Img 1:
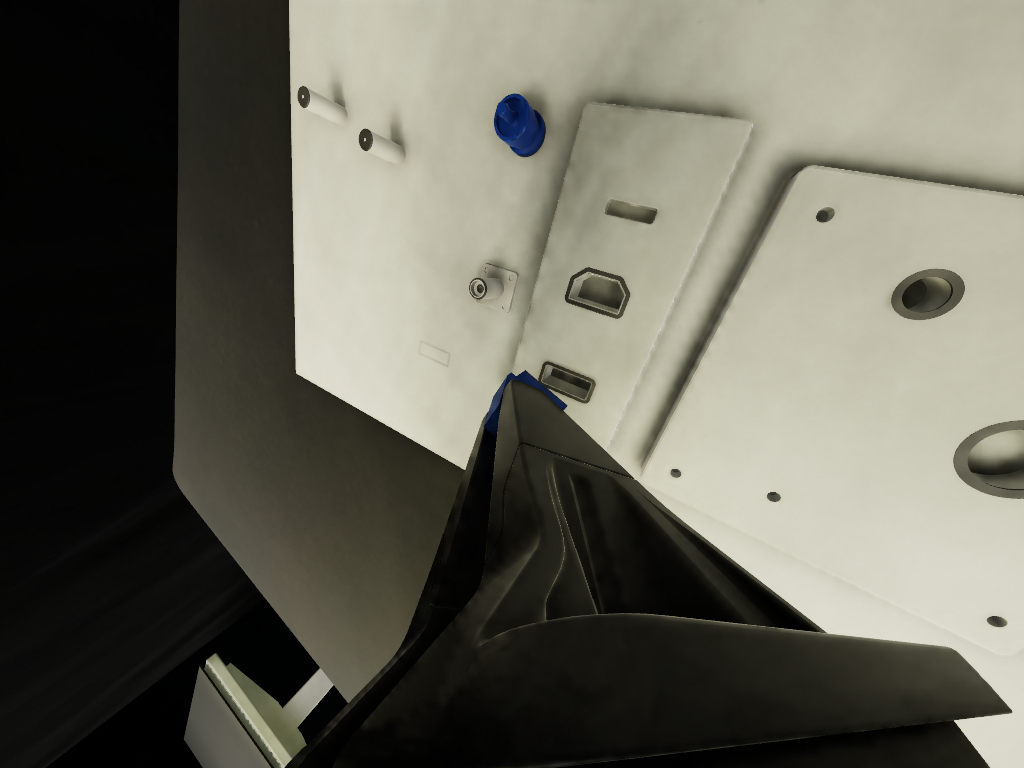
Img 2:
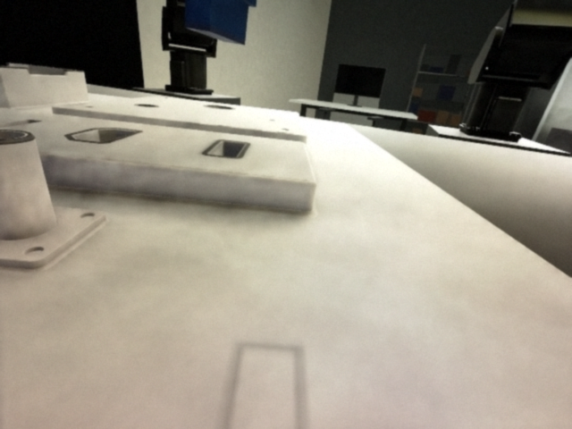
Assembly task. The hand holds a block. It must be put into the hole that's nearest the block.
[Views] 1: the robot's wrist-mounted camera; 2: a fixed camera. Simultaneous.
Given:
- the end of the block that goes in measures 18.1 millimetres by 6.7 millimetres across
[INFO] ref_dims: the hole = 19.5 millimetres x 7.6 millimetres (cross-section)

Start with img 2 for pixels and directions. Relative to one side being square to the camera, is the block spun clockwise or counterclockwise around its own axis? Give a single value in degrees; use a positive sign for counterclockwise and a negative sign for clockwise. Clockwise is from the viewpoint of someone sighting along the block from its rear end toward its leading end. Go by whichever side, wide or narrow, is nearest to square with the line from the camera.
-31

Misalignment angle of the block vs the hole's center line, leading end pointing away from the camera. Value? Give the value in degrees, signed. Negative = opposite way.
1

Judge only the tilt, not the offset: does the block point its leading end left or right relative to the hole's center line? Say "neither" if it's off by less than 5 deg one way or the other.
neither

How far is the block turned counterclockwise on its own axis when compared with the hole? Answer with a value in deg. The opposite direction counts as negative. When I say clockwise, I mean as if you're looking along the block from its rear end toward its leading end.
-18

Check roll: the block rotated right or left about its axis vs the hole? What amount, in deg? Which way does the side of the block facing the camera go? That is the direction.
Left, 18 deg

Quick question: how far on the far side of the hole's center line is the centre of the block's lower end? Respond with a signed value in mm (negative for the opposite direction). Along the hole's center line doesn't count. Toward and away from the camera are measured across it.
-0.4

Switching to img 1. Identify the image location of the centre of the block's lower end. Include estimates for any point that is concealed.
[540, 394]

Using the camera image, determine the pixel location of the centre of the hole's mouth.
[565, 382]

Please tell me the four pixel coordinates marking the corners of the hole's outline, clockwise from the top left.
[546, 365], [591, 383], [584, 399], [541, 381]

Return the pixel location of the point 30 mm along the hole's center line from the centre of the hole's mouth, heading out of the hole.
[539, 405]

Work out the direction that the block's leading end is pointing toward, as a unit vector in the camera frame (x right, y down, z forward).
[0.46, -0.32, 0.83]

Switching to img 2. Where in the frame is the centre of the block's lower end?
[217, 37]

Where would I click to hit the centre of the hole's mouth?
[228, 148]

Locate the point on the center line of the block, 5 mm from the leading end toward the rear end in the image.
[219, 14]

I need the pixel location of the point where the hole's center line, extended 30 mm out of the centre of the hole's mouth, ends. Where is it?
[231, 32]

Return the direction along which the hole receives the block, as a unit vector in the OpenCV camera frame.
[-0.11, 0.90, 0.42]

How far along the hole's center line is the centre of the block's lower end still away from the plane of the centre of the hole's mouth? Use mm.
28.4 mm

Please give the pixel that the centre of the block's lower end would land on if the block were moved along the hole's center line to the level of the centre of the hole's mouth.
[216, 147]

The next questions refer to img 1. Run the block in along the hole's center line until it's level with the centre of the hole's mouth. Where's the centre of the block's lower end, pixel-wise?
[565, 374]
